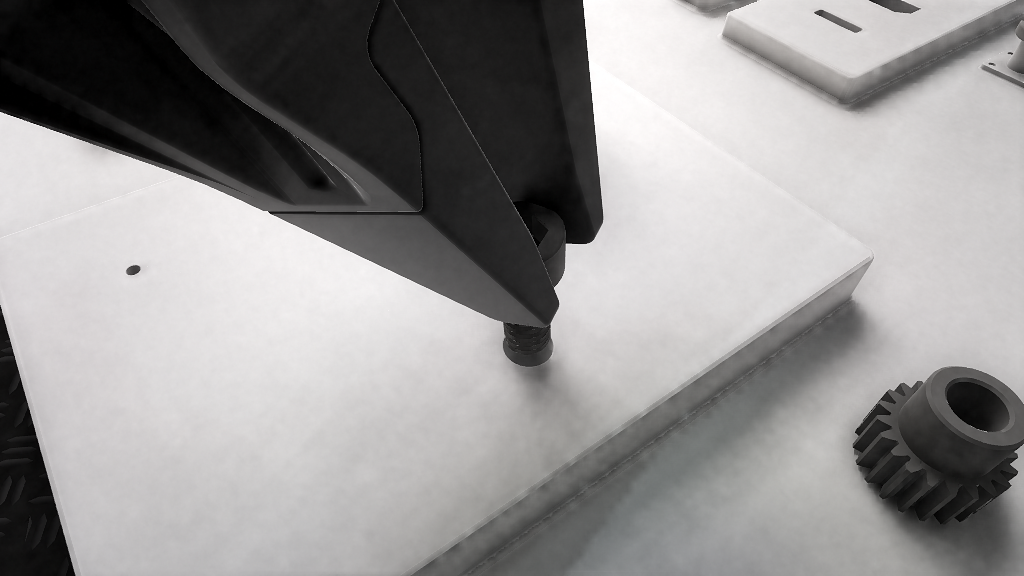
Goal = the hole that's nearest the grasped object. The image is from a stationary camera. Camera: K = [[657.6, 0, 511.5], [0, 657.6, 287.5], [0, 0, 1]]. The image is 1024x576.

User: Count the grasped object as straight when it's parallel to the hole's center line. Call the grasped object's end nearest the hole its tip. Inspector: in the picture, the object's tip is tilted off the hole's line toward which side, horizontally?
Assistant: Right

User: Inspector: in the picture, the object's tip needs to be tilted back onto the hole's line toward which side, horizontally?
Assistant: Left

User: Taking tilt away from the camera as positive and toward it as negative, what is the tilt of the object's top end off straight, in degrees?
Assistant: -6.3°
